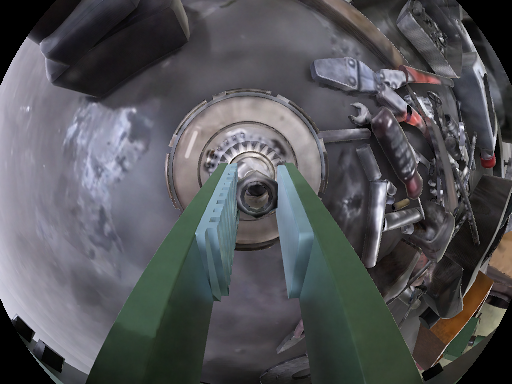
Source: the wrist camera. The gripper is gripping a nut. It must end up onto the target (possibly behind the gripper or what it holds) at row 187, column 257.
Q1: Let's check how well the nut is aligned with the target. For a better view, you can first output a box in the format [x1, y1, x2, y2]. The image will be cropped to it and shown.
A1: [200, 150, 300, 250]
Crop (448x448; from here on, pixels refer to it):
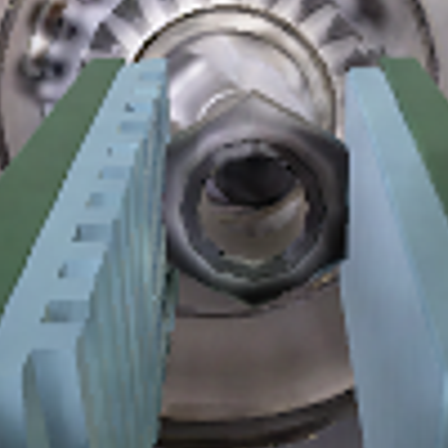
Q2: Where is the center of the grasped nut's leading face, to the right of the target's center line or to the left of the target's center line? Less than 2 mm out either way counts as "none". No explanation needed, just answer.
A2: none
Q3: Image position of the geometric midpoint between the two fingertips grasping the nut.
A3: (253, 179)
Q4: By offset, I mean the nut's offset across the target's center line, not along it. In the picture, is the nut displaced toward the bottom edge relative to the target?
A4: Yes
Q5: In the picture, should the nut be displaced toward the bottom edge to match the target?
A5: No
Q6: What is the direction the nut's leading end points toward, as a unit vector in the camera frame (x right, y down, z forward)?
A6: [0.01, -0.21, 0.98]
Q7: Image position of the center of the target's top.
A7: (257, 166)
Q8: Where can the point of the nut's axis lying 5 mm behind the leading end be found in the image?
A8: (253, 201)
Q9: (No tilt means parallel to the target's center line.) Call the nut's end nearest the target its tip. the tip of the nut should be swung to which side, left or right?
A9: left
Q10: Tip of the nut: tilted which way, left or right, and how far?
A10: 6.6° to the right
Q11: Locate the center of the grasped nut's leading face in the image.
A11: (253, 189)
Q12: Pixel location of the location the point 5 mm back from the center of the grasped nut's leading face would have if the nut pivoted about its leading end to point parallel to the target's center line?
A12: (259, 201)
